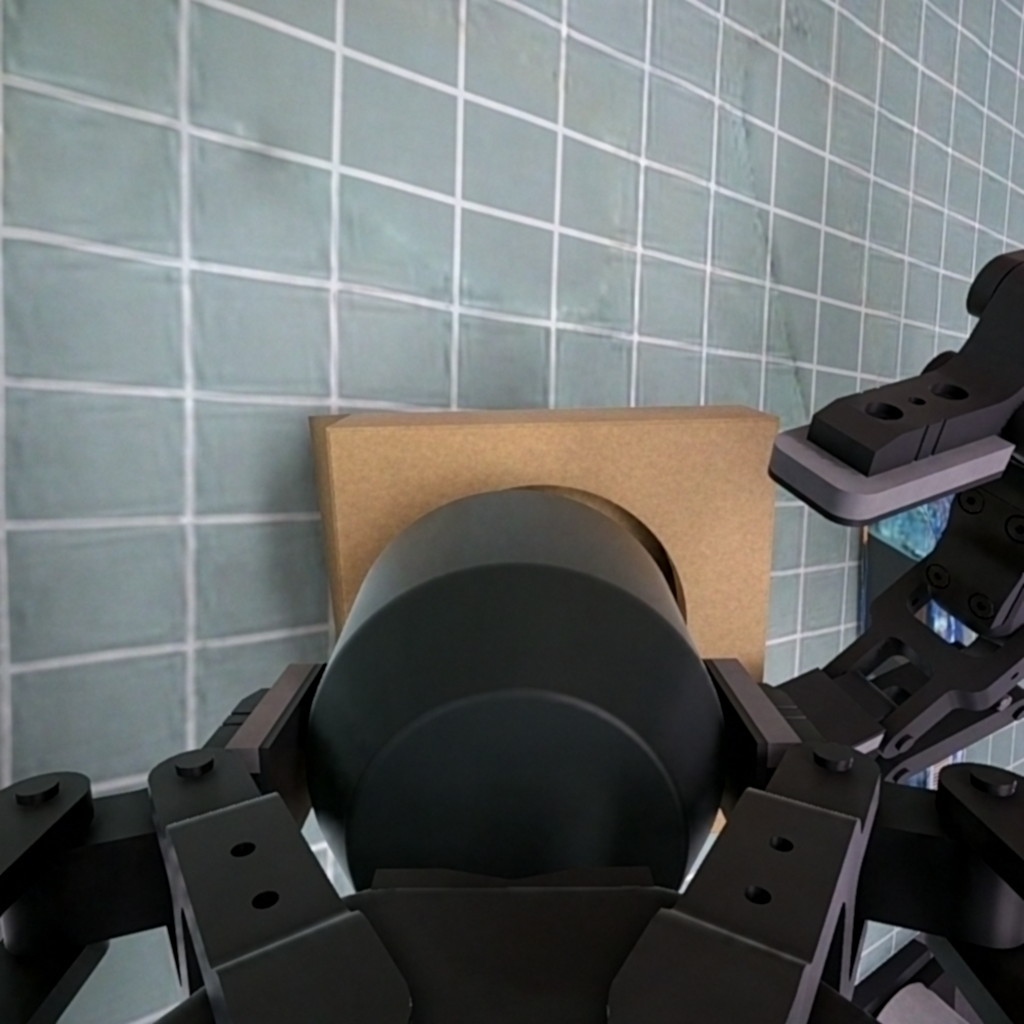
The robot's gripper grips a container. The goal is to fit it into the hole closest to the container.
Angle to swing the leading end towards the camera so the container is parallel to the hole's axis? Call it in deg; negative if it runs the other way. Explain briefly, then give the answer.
Leading end at [514, 651]
50 mm back along its center line: [516, 773]
If it were straight, that would be at [516, 779]
The difference has a component of 6.1 px closer to the camera
At about 5.31 px/mm, that's 6.1 / 5.31 = 1.1 mm
Its back end leans asin(1.1 / 50) = 1° that way, so its leading end points farther from the camera
Answer: +1

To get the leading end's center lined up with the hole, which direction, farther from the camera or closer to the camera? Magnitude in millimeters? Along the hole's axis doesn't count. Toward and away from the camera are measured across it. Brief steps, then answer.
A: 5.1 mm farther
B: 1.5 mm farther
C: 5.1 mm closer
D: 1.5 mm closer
Leading end at [514, 651], hole at [540, 627]
Gap along the axis ≈ 25.3 mm
Pushed straight in, it lands at [514, 611]
Its miss has a component of 17.8 px closer to the camera
Scale that way ≈ 3.51 px/mm
Offset = 17.8 / 3.51 = 5.1 mm
Answer: A

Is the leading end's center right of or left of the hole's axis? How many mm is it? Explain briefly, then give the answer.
Leading end at [514, 651], hole at [540, 627]
Gap along the axis ≈ 25.3 mm
Pushed straight in, it lands at [514, 611]
Its miss has a component of 25.5 px left
Scale that way ≈ 3.76 px/mm
Offset = 25.5 / 3.76 = 6.8 mm
Answer: left, 6.8 mm
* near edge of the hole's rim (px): [533, 484]
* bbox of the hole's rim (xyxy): [395, 484, 687, 757]
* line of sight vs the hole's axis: 23°
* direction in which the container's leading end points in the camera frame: [0.00, -0.22, 0.98]
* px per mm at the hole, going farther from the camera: 3.5
